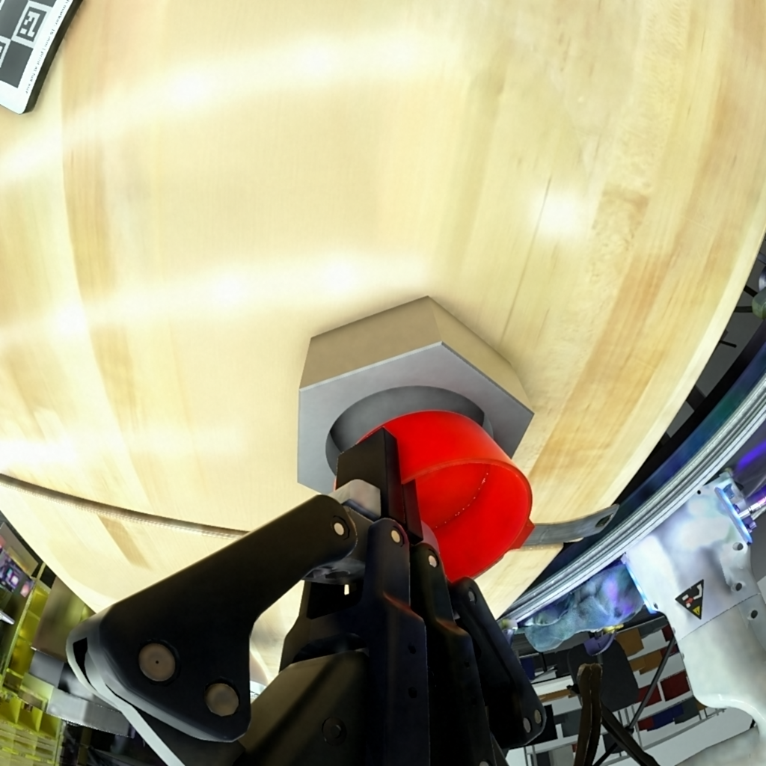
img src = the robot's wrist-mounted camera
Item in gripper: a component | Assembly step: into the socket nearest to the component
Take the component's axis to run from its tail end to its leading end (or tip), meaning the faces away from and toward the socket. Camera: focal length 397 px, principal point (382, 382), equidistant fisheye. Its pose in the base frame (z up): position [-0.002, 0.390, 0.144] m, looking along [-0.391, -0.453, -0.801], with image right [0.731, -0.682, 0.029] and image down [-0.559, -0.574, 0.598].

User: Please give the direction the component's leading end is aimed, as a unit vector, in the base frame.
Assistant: [-0.26, 0.02, -0.96]
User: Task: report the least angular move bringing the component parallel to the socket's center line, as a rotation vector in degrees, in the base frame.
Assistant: [-1, -15, 0]
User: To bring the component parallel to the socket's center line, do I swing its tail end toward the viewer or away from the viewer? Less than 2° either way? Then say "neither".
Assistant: Away
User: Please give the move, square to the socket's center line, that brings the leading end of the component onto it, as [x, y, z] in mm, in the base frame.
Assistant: [3.1, 6.1, 0.0]
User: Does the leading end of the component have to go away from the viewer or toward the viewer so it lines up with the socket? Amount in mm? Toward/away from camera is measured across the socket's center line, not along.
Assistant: Toward, 6.8 mm
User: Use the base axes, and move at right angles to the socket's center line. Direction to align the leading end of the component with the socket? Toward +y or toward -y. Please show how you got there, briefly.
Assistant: Move to the right ≈ -1.1 mm, along [0.81, -0.59, 0.00]
Move away from the viewer ≈ -6.8 mm, along [-0.59, -0.81, 0.00]
y: -1.1 × -0.59 + -6.8 × -0.81 = 6.2 mm
Final answer: +y
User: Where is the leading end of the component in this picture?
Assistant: (415, 479)
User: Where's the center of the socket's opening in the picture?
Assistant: (410, 453)
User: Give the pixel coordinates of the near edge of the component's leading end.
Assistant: (405, 412)
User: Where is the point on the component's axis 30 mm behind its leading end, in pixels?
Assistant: (440, 529)
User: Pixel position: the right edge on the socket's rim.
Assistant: (493, 442)
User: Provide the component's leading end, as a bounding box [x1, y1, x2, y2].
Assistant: [334, 408, 489, 534]
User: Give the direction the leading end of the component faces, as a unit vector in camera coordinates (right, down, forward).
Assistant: [-0.24, -0.44, 0.86]
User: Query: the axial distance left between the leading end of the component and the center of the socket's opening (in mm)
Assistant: 9.1 mm
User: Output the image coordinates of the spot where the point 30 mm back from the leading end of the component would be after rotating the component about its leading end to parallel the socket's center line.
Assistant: (422, 539)
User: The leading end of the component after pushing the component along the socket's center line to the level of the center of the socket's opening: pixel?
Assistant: (414, 463)
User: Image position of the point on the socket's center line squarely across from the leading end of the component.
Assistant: (412, 469)
